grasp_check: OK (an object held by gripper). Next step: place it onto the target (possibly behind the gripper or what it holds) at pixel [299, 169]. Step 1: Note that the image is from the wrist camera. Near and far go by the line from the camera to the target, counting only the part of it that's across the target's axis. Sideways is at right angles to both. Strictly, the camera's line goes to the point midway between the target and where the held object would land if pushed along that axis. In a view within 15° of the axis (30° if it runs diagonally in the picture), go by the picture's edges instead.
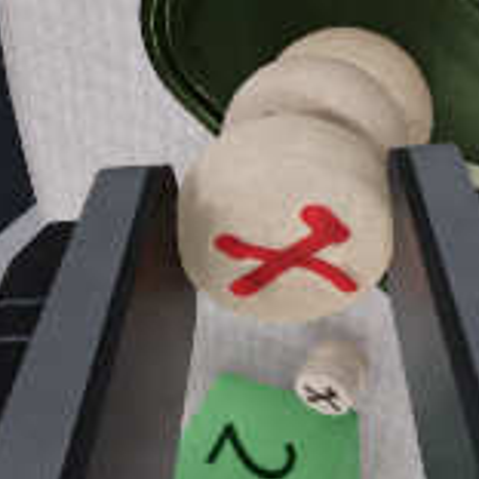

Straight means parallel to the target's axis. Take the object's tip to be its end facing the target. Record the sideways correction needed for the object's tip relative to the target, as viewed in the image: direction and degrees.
Right, 21°
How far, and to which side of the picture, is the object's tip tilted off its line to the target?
21° to the left
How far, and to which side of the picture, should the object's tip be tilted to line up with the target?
21° to the right
